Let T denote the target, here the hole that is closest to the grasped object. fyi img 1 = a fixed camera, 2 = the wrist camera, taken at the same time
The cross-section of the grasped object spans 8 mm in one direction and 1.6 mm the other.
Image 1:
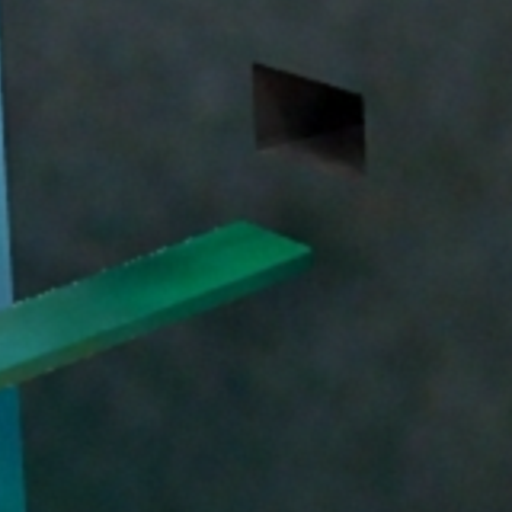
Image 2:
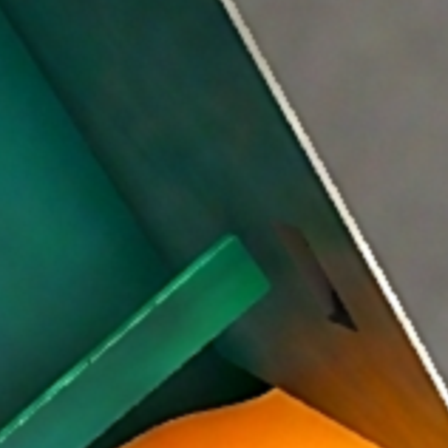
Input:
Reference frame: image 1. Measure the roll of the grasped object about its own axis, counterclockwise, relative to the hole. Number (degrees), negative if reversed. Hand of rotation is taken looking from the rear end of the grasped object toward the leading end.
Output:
-4.8

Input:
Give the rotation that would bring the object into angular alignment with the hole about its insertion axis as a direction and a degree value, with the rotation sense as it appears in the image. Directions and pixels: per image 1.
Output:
anticlockwise 4.8 deg

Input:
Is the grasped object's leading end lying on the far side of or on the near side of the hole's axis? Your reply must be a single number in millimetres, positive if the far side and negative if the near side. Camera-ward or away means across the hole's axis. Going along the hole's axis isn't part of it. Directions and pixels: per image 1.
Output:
5.0

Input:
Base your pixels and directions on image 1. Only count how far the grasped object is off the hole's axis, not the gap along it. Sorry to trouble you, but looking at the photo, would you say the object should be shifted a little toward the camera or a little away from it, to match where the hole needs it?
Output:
toward

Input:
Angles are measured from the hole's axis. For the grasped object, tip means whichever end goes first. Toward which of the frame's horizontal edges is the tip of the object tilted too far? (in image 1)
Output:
Toward the top edge

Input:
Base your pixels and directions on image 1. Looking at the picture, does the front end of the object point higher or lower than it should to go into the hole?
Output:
higher

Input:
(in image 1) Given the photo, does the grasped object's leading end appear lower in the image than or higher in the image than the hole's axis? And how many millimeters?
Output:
8.1 mm lower

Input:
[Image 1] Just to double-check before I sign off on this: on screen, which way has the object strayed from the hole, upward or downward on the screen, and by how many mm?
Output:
Downward, 8.1 mm

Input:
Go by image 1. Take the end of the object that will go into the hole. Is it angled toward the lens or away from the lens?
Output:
Away from the lens

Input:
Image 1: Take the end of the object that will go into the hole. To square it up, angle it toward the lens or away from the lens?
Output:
Toward the lens

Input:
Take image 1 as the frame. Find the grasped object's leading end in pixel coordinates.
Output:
(278, 243)

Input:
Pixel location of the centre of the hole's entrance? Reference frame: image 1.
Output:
(308, 123)

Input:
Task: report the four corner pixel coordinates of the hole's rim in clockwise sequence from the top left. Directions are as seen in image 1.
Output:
(251, 61), (363, 95), (367, 187), (255, 150)

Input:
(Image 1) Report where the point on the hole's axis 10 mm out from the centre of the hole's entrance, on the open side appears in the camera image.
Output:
(199, 150)

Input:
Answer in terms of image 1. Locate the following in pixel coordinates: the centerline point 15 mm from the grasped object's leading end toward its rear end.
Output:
(127, 301)

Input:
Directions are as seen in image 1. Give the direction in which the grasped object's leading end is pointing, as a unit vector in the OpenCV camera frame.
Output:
[0.76, -0.23, 0.61]

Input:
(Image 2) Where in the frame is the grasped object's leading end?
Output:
(251, 259)

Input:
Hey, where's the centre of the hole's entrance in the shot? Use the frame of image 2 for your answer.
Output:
(313, 275)

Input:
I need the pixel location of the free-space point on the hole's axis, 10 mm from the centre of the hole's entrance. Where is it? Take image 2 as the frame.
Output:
(232, 336)

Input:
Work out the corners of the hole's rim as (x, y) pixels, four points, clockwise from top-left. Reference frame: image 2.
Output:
(268, 218), (299, 227), (360, 333), (327, 319)

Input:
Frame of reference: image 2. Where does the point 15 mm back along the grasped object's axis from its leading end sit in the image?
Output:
(144, 352)

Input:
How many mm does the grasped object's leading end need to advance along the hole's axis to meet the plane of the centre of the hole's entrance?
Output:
1.9 mm

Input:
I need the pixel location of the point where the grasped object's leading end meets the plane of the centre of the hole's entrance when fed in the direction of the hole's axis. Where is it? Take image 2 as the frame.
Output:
(266, 248)

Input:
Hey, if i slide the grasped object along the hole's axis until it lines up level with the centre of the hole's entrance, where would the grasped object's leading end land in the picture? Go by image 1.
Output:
(298, 238)

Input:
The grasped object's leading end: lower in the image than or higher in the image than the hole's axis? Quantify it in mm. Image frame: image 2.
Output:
5.3 mm higher

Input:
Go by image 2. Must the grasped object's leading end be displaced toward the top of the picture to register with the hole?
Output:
No
